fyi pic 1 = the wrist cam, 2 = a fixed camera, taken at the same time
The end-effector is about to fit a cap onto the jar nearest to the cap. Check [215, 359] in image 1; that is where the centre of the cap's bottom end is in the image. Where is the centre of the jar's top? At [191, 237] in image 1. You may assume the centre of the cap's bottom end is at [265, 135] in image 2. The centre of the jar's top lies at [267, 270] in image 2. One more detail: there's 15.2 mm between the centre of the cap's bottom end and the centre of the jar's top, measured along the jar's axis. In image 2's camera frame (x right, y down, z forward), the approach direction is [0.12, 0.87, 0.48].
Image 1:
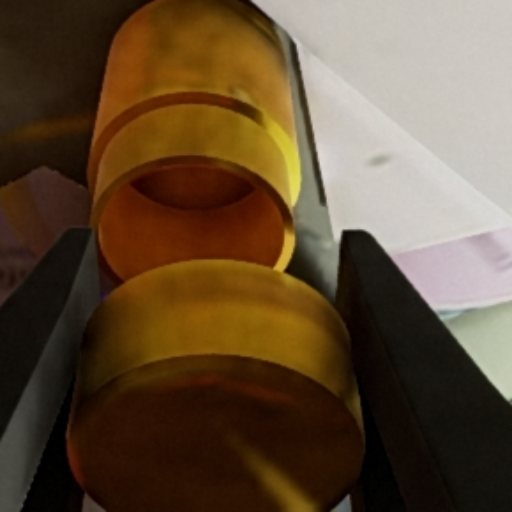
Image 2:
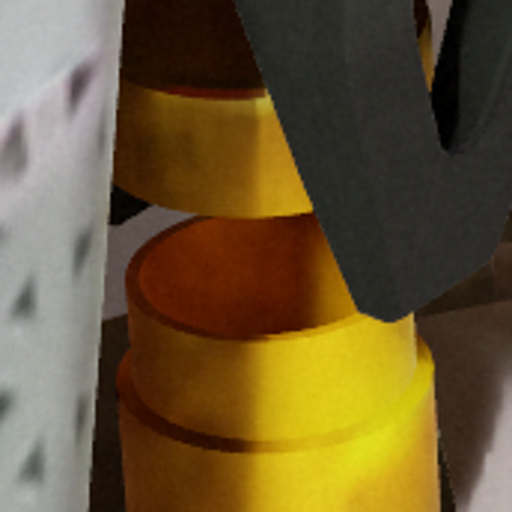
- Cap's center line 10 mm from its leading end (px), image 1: [215, 448]
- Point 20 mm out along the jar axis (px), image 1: [186, 383]
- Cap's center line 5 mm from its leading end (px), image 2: [261, 82]
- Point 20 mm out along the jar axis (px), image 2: [254, 64]
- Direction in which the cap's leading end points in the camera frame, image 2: [0.13, 0.87, 0.48]
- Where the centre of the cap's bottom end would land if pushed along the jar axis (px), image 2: [275, 291]
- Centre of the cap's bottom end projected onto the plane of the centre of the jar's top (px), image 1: [216, 252]
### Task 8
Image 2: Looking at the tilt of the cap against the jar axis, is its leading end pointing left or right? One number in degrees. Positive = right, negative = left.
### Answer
+0.7
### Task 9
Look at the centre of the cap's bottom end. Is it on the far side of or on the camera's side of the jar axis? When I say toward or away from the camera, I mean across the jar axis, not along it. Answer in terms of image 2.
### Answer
Camera's side
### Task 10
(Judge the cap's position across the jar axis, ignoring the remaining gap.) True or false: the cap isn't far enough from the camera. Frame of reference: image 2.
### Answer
True
